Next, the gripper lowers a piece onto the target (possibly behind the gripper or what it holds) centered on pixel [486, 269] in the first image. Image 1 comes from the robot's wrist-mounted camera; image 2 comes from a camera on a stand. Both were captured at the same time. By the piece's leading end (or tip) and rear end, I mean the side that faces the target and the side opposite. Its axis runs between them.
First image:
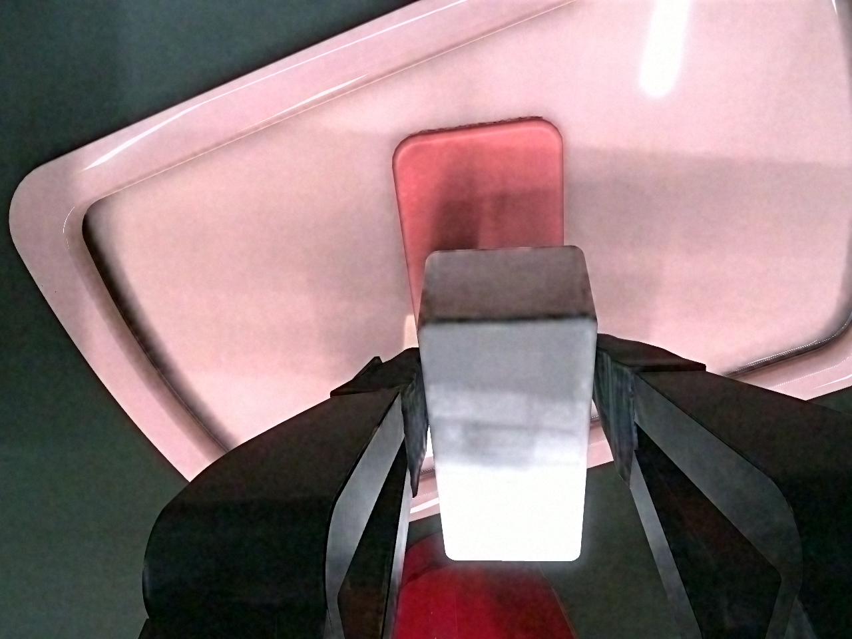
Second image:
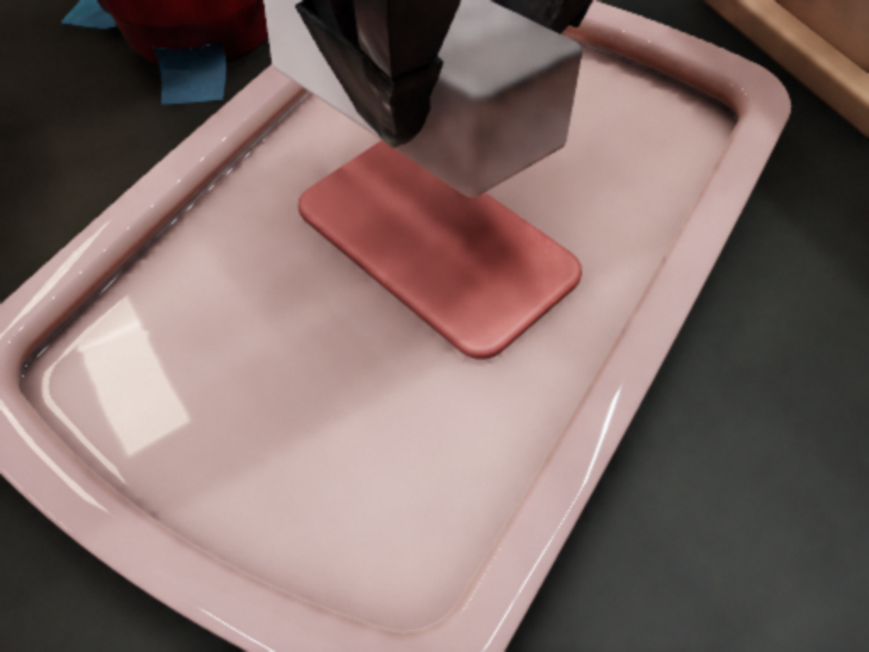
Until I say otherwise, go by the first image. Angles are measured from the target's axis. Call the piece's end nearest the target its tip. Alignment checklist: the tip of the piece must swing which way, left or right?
left
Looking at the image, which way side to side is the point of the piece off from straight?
Right
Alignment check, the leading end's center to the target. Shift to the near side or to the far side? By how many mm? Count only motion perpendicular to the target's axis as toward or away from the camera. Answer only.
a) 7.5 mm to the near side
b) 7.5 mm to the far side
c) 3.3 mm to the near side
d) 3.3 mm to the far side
a
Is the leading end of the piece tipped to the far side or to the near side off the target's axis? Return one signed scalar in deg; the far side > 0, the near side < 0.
-3
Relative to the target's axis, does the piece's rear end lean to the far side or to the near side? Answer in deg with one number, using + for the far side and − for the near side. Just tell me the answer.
3
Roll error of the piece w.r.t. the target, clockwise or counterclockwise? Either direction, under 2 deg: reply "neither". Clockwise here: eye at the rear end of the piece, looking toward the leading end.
neither
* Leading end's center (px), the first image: (507, 376)
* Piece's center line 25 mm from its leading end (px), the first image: (510, 460)
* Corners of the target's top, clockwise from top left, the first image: (386, 140), (565, 116), (566, 372), (424, 390)
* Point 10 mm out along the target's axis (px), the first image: (491, 287)
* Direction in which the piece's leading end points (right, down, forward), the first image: [0.07, -0.62, 0.78]
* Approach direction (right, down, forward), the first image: [-0.06, -0.55, 0.84]
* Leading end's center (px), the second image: (411, 109)
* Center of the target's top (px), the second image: (434, 231)
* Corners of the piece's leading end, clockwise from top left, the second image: (272, 72), (365, 35), (565, 150), (471, 205)
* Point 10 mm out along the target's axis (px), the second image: (434, 206)
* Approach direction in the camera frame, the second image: [0.02, 0.57, 0.82]
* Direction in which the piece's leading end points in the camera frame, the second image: [-0.02, 0.68, 0.73]
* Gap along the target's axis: 37.1 mm
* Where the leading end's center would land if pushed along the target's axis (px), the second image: (417, 215)
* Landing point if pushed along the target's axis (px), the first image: (486, 293)
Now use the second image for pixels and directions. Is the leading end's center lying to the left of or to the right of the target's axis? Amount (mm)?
Left, 4.7 mm
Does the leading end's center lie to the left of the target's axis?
Yes
